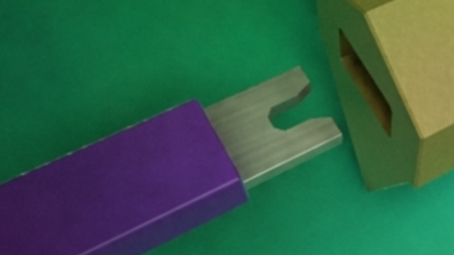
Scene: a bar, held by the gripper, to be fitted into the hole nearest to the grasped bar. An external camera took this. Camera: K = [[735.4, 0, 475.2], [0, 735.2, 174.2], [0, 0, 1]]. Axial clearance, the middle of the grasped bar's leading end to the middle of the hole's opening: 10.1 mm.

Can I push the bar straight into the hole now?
Yes. It's lined up and straight, so slide it straight in.
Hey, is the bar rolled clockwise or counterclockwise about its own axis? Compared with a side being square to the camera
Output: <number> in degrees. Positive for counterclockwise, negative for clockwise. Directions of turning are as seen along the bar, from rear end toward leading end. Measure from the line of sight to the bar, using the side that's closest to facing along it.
26
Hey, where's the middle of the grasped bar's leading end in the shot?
(321, 103)
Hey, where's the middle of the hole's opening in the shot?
(365, 83)
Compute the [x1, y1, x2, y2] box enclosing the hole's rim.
[338, 24, 392, 140]
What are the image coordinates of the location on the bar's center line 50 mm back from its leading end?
(74, 219)
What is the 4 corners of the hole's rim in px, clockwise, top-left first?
(338, 24), (392, 109), (390, 140), (341, 61)
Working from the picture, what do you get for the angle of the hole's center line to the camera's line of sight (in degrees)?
76 degrees
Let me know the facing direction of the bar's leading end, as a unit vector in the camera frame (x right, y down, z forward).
[0.83, -0.45, 0.32]
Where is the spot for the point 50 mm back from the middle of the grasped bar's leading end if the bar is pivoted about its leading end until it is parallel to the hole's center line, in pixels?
(74, 218)
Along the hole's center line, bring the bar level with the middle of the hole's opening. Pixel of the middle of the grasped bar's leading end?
(365, 83)
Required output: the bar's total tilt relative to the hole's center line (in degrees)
1 degree
